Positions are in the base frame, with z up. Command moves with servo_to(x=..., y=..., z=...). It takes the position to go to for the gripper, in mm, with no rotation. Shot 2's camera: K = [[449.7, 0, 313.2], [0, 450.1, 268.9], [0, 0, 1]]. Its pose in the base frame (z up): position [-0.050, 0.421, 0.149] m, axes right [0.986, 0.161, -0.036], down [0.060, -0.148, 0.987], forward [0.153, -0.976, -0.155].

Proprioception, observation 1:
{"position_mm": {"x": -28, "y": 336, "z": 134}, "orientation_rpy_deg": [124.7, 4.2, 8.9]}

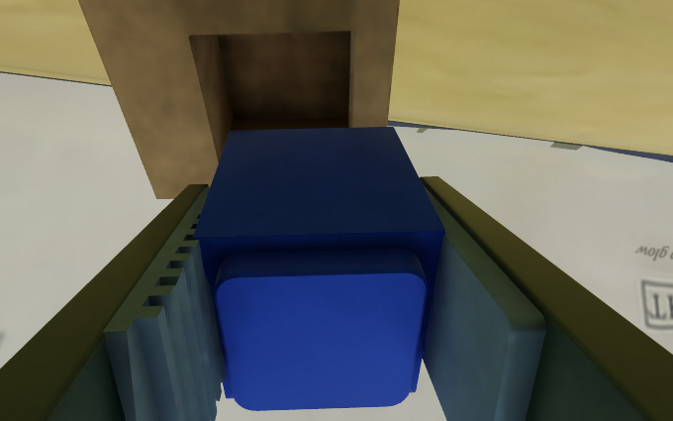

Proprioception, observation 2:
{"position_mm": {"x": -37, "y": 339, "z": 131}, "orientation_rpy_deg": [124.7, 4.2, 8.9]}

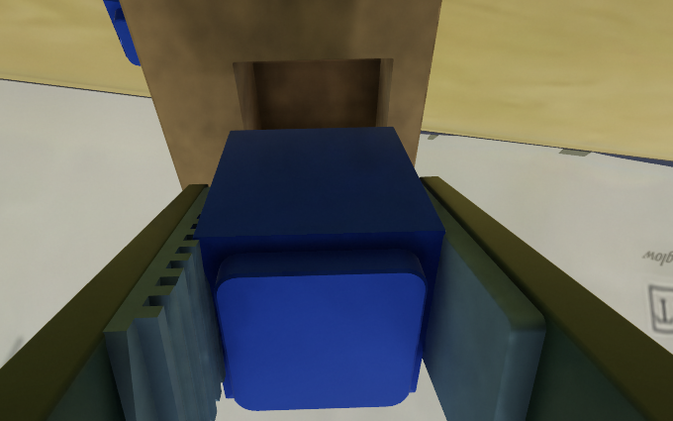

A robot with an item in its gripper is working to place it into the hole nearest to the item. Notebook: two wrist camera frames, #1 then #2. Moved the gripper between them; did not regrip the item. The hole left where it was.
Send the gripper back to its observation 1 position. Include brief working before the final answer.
Now at {"x": -37, "y": 339, "z": 131}
Move by {"x": 9, "y": -3, "z": 3}
x: -37 + 9 = -28
y: 339 - 3 = 336
z: 131 + 3 = 134
Final answer: servo_to(x=-28, y=336, z=134)
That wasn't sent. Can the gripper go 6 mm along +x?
servo_to(x=-31, y=339, z=131)
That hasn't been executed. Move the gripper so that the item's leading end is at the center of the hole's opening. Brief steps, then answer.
Now at {"x": -37, "y": 339, "z": 131}
Move by {"x": 2, "y": -14, "z": -23}
x: -37 + 2 = -35
y: 339 - 14 = 325
z: 131 - 23 = 108
Final answer: servo_to(x=-35, y=325, z=108)
